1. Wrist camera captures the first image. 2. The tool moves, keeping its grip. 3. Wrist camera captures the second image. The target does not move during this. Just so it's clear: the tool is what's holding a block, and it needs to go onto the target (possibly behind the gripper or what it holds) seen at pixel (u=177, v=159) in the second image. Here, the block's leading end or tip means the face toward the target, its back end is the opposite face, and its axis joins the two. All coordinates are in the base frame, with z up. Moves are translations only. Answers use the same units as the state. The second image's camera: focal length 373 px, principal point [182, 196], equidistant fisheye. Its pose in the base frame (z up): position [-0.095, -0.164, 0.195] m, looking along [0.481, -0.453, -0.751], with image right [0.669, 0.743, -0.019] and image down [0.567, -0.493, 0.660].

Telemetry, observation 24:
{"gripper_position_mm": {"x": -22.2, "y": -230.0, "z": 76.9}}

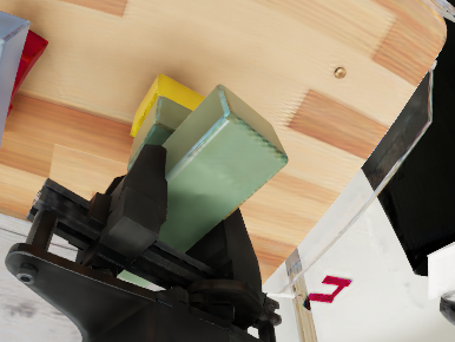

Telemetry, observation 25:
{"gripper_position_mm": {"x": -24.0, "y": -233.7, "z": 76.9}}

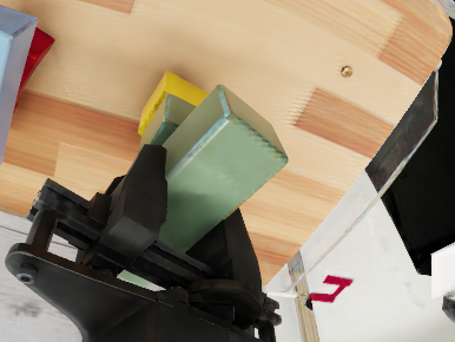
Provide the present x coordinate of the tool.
-24.0 mm

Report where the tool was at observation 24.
{"x": -22.2, "y": -230.0, "z": 76.9}
